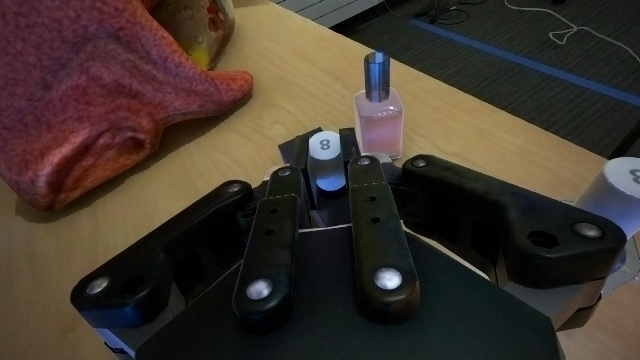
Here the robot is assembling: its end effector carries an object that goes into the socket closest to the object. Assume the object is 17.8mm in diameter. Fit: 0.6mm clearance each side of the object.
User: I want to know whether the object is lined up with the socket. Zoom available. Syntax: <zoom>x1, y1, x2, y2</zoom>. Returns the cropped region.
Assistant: <zoom>270, 120, 370, 220</zoom>
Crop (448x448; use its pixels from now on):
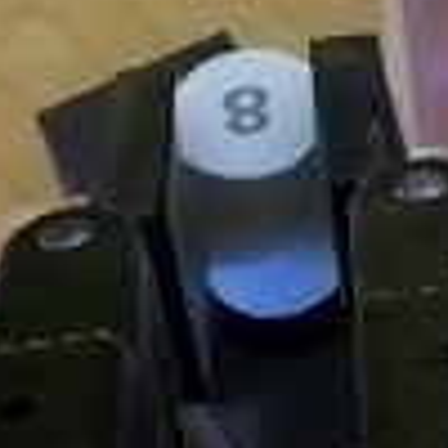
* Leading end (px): (275, 253)
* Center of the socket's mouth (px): (287, 292)
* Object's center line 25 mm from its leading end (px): (249, 125)
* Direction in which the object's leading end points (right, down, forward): [0.14, 0.52, 0.84]
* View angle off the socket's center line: 40°
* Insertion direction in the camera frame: [0.16, 0.64, 0.75]
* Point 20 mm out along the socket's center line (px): (263, 176)
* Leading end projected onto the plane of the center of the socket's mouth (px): (279, 272)
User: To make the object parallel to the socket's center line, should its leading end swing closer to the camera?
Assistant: Yes
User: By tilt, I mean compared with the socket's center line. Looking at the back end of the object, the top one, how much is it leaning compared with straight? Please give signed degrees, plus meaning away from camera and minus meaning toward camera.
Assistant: -9°
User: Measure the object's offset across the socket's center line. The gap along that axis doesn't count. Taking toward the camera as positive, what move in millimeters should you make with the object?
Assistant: 3.4 mm
